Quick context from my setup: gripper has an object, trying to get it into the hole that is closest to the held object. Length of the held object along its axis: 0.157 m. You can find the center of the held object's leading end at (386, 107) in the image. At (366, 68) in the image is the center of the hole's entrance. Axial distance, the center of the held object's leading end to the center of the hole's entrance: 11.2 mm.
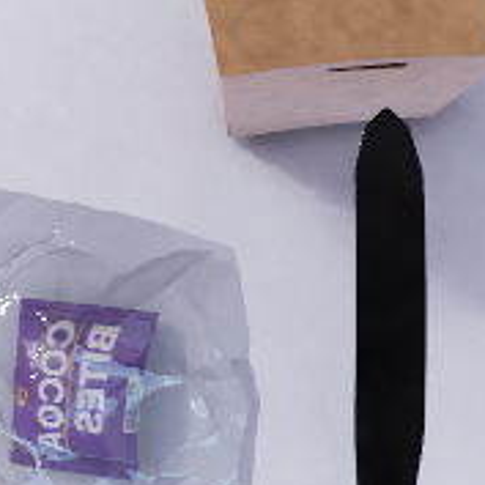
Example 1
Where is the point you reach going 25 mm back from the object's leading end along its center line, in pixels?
(389, 209)

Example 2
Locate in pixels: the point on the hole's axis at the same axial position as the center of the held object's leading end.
(374, 111)

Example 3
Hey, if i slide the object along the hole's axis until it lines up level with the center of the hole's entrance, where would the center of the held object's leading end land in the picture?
(377, 63)

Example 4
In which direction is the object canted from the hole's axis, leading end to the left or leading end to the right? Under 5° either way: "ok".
right

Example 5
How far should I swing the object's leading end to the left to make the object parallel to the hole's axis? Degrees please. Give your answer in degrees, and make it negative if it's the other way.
8

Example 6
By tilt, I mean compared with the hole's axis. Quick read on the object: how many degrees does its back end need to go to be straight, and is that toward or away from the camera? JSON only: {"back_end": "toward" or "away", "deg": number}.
{"back_end": "away", "deg": 6}

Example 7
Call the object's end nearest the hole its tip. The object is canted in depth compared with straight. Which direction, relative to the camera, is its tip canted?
Away from the camera

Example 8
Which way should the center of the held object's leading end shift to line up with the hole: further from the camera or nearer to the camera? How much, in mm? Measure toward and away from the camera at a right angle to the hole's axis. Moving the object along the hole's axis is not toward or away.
Can't tell exactly from this view: probably between 1.0 mm nearer and 10.0 mm further. I'd look again from closer, or from another side.

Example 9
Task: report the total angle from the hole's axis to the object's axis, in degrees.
10°
